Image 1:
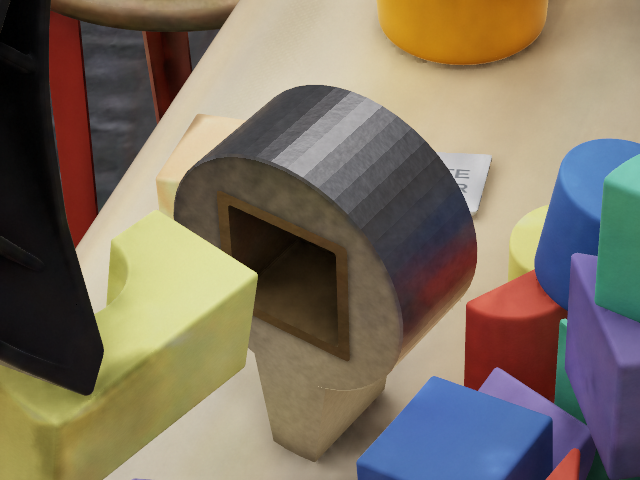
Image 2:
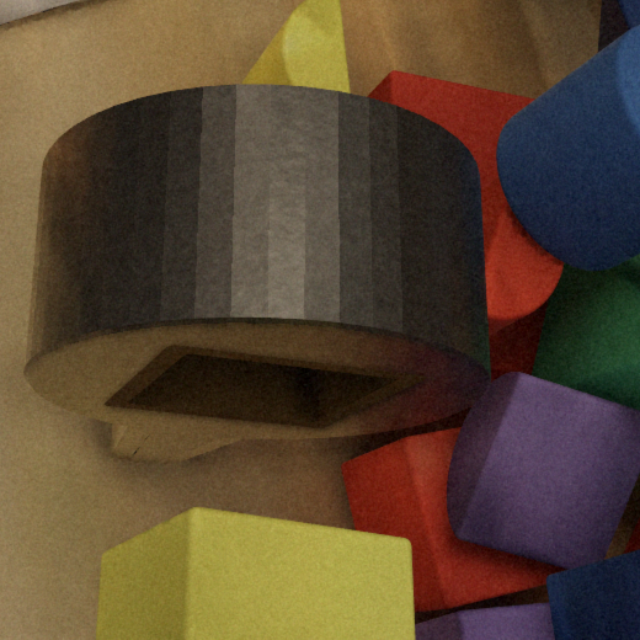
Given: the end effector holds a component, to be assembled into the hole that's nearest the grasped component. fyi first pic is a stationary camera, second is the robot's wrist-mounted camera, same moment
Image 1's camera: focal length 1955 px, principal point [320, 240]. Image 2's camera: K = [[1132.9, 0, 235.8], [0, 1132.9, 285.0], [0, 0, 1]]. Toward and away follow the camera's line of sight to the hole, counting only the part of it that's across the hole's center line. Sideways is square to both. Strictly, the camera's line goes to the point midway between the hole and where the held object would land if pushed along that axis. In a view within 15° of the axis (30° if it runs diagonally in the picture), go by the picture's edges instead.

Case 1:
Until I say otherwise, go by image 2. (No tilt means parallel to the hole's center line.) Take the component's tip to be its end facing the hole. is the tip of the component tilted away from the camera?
yes
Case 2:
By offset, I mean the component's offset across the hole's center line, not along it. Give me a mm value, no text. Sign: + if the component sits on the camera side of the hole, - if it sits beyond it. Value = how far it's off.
15.5
